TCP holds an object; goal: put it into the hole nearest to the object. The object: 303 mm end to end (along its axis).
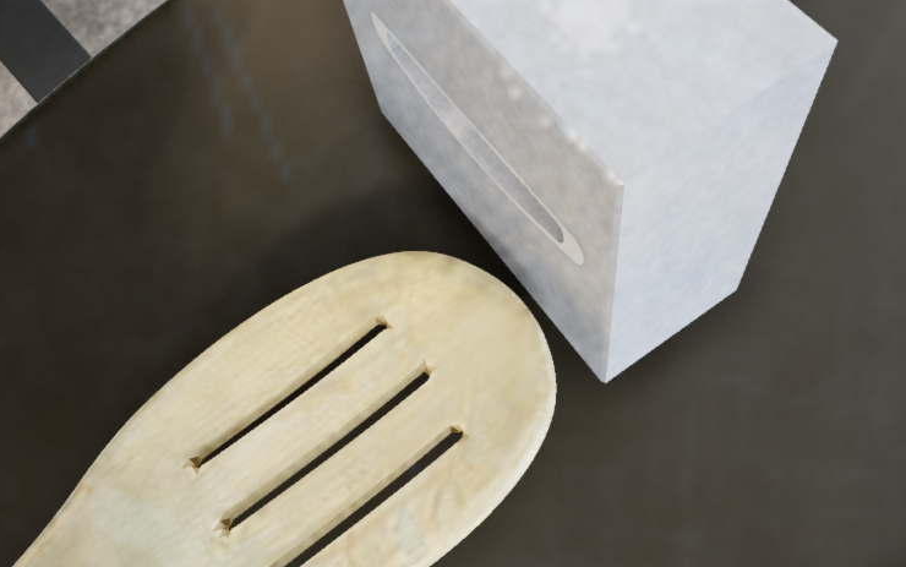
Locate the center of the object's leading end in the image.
(520, 299)
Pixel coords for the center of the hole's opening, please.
(470, 139)
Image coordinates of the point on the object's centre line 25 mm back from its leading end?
(418, 373)
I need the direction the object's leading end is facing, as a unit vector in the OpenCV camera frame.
[0.79, -0.55, 0.27]
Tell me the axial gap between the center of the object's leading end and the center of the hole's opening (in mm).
8
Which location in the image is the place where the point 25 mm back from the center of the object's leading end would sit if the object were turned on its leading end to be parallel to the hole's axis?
(415, 371)
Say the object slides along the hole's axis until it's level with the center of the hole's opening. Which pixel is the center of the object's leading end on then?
(553, 277)
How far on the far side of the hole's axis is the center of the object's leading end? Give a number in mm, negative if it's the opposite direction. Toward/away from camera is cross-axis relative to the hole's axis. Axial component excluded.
5
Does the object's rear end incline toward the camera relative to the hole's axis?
yes
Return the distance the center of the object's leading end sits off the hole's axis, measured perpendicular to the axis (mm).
32
